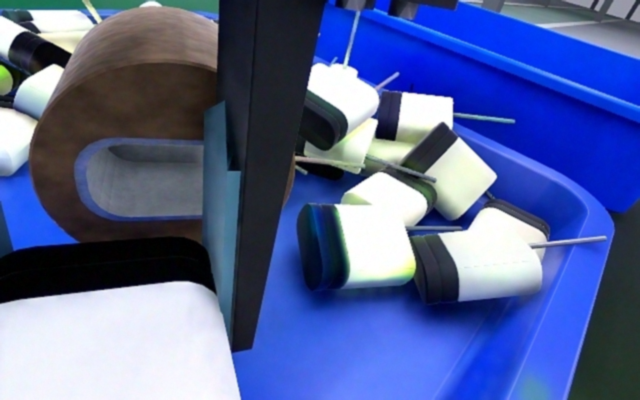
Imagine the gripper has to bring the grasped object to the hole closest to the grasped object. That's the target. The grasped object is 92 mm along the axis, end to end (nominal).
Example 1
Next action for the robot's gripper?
Tilt the grasped object's back end 2° to the left and 6° further from the camera, pivoting on its leading end. Move the grasped object 13.0 mm to the right and 7.2 mm nearer to the camera. Then slide it straight in.
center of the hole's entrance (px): (177, 182)
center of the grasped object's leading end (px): (112, 279)
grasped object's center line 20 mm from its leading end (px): (105, 361)
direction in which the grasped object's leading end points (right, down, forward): [-0.36, -0.53, 0.77]
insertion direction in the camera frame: [-0.30, -0.61, 0.74]
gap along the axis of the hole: 25.8 mm
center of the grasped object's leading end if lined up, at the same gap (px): (181, 253)
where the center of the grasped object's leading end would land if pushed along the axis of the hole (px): (121, 202)
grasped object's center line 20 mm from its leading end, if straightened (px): (101, 369)
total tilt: 6°
